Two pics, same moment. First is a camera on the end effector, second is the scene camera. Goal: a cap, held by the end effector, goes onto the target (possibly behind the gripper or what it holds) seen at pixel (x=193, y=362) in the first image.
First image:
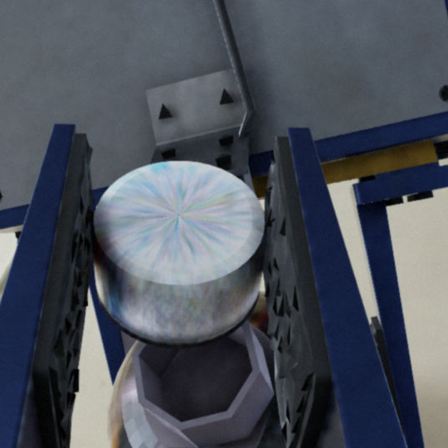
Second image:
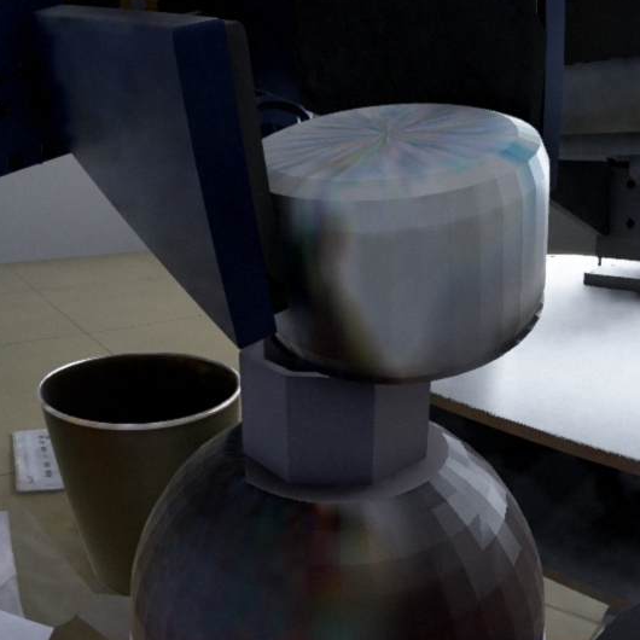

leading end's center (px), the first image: (177, 279)
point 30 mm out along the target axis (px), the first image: (146, 301)
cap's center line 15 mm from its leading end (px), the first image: (177, 227)
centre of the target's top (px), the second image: (337, 344)
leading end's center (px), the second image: (402, 290)
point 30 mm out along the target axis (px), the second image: (335, 120)
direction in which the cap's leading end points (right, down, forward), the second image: [0.12, 0.93, 0.35]
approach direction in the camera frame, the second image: [0.01, 1.00, 0.02]
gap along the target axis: 9.8 mm
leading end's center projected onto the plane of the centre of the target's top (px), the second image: (400, 371)
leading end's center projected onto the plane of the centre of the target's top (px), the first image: (190, 299)

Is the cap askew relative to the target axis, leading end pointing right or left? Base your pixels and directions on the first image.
left

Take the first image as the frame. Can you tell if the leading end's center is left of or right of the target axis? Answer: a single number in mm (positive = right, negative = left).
0.0

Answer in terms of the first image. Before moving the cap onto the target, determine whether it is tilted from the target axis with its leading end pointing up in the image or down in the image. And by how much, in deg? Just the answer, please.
down, 12°

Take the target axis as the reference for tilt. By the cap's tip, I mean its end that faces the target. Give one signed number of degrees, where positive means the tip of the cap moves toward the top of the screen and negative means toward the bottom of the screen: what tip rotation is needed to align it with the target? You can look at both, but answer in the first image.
12

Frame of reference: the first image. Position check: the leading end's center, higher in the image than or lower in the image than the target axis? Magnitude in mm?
higher, 13.5 mm

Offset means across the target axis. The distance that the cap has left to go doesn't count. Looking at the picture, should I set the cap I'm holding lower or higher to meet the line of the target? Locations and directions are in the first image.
lower

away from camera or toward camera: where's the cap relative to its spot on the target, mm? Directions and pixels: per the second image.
toward camera, 10.9 mm

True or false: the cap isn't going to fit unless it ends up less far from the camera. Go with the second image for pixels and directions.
False
